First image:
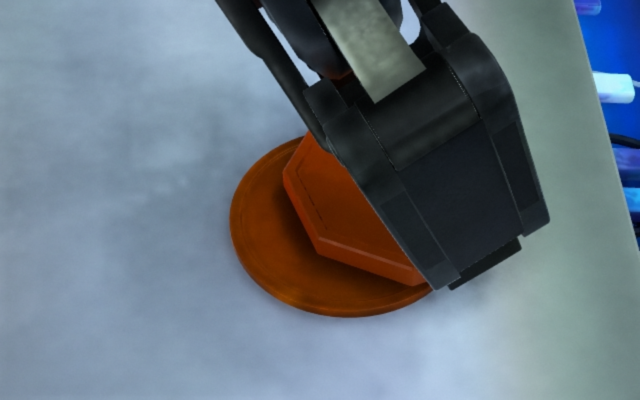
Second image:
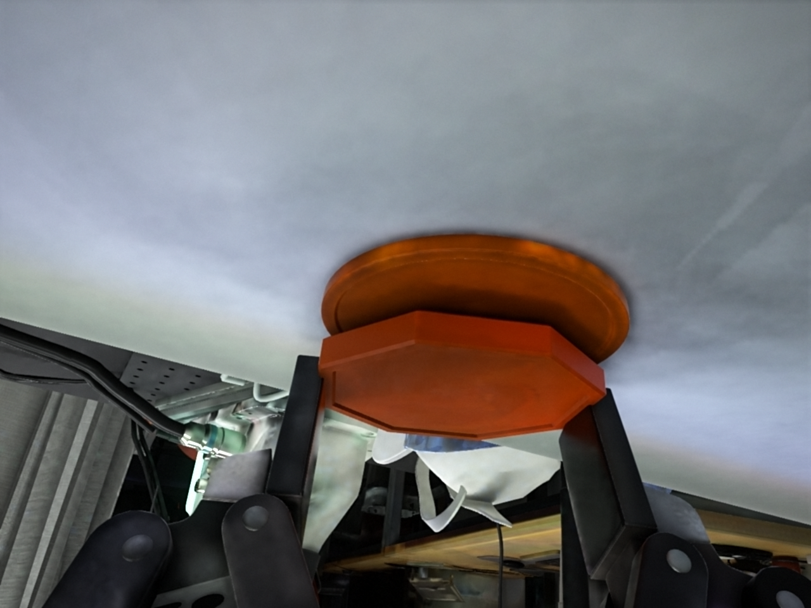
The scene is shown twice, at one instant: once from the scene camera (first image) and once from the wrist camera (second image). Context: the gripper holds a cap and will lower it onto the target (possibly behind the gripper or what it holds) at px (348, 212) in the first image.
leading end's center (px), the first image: [404, 188]
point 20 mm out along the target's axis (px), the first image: [349, 163]
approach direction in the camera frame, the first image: [0.01, 0.65, 0.76]
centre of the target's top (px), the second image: [469, 333]
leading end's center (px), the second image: [454, 373]
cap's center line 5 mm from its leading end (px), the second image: [453, 392]
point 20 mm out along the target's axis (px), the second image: [465, 421]
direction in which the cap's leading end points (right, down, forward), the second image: [0.08, -0.88, 0.48]
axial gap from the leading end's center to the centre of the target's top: 3 mm
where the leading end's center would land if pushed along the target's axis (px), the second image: [455, 362]
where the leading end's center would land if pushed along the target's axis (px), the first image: [403, 195]
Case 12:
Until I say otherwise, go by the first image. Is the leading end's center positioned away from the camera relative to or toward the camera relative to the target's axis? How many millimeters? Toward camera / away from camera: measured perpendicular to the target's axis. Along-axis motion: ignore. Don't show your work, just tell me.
8 mm away
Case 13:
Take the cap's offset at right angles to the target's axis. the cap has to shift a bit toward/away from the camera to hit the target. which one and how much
toward, 8 mm
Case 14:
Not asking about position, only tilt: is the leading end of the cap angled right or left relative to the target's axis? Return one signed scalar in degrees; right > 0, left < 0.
1
